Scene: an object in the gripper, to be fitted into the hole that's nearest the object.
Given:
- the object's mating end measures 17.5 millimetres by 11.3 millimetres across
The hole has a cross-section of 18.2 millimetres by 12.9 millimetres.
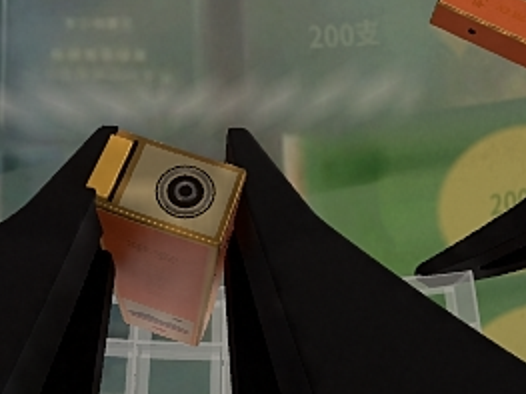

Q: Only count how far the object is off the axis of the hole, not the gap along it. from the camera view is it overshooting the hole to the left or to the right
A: to the left

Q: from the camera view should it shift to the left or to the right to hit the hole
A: to the right

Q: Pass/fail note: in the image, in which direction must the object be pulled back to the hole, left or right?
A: Right

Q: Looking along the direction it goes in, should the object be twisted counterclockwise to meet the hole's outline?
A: Yes.

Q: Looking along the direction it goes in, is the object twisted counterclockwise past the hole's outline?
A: No.

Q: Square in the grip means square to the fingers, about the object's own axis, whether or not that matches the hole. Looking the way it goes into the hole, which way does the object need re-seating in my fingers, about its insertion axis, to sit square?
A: Counterclockwise
